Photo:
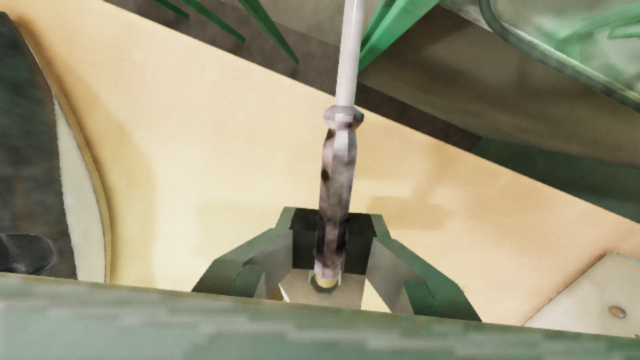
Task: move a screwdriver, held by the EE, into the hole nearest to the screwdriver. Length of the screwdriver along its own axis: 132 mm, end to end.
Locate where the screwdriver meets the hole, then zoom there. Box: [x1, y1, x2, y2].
[240, 190, 390, 340]
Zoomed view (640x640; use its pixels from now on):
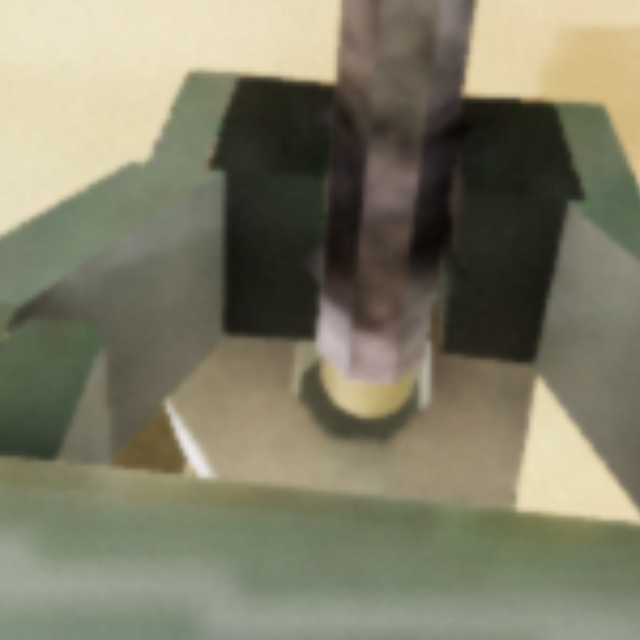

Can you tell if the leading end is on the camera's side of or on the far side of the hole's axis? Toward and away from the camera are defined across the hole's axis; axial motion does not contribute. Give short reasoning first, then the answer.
Leading end at (367, 378), hole at (361, 365)
Gap along the axis ≈ 1.8 mm
Pushed straight in, it lands at (366, 385)
Its miss has a component of 18.7 px towards the camera
Scale that way ≈ 9.54 px/mm
Offset = 18.7 / 9.54 = 2.0 mm
Answer: Camera's side

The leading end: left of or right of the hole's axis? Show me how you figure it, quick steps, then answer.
Leading end at (367, 378), hole at (361, 365)
Gap along the axis ≈ 1.8 mm
Pushed straight in, it lands at (366, 385)
Its miss has a component of 6.5 px right
Scale that way ≈ 9.08 px/mm
Offset = 6.5 / 9.08 = 0.7 mm
Answer: Right

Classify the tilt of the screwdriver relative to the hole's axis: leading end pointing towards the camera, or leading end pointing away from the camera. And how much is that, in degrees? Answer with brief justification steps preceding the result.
If it were straight, the screwdriver would be seen about 19° from end-on
It's seen about 39° from end-on
Its rear end leans 39 - 19 = 20° away from the camera, so its leading end points towards the camera
Answer: 20° towards
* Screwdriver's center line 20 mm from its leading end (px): (382, 236)
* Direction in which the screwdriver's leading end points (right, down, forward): [-0.06, 0.91, 0.41]
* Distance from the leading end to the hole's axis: 2.1 mm
